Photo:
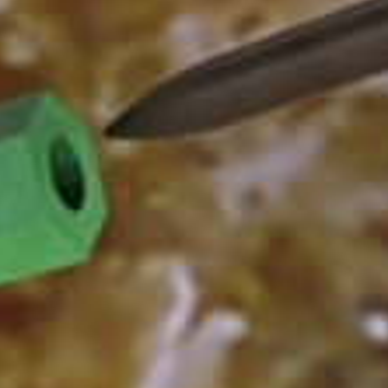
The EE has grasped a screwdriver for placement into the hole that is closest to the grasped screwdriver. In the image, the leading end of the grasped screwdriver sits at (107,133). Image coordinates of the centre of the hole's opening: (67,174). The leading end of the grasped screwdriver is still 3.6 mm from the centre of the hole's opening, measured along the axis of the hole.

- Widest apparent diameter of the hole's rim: 78 px
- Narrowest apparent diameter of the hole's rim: 32 px
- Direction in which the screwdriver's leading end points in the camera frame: [-0.64, 0.13, 0.75]
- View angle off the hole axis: 66 degrees
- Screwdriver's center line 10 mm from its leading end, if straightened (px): (219,100)
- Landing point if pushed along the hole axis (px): (68,144)
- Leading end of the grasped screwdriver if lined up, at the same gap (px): (106,163)
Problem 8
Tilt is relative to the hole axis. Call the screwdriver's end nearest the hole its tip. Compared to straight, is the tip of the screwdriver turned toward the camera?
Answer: No
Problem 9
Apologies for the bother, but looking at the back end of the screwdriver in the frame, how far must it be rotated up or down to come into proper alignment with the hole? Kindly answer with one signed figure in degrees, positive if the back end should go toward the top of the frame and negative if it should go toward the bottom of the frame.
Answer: -3°
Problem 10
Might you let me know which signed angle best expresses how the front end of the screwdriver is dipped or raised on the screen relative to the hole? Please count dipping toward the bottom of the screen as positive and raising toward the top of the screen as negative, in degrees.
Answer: +3°
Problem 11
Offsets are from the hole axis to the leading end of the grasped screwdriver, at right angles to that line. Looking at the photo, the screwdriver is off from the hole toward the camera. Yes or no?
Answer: No
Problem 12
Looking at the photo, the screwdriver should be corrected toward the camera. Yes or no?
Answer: Yes
